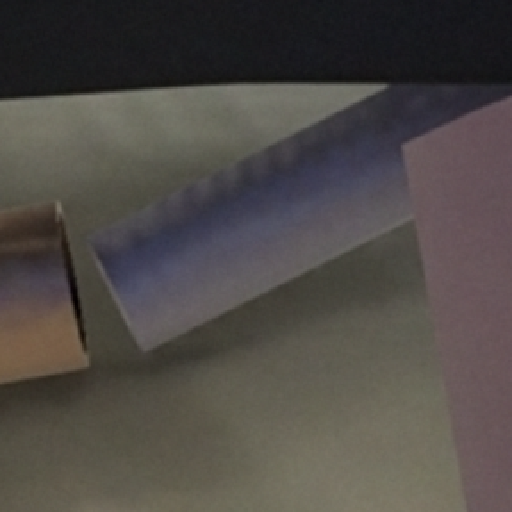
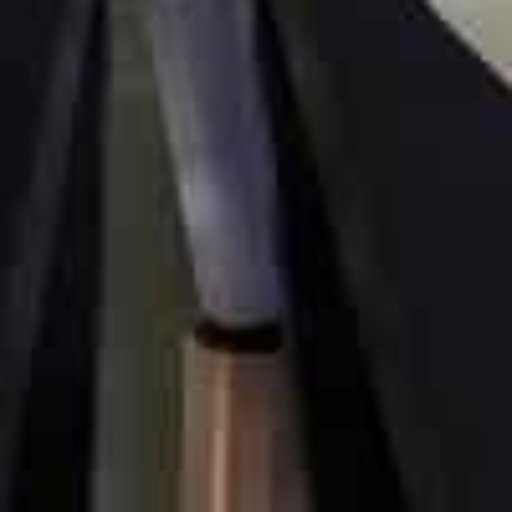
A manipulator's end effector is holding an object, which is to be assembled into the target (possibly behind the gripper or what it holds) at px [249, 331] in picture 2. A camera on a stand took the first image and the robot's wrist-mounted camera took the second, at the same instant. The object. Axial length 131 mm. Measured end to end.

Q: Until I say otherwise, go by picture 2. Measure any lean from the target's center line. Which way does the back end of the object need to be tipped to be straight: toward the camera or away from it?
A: The back end needs to be tipped away from the camera.
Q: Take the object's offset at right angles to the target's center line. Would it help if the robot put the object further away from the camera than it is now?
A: No
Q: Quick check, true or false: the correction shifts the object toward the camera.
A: True
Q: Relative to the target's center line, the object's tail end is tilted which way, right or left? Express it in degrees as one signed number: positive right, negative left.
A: -10
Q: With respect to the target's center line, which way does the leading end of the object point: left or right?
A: right
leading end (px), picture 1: (114, 295)
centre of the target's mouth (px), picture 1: (72, 283)
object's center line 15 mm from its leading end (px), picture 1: (288, 209)
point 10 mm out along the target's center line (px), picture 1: (200, 260)
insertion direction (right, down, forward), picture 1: [-0.97, 0.18, 0.13]
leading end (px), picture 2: (248, 297)
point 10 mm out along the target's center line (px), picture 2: (251, 235)
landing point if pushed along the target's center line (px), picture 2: (248, 325)
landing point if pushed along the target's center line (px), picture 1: (76, 301)
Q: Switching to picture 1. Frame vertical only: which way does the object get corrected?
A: Toward the top
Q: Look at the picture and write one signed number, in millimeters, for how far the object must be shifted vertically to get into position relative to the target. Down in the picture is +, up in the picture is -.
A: -1 mm
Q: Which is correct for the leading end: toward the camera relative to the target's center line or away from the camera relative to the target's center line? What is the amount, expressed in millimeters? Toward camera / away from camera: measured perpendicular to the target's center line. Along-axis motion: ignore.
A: 1 mm away
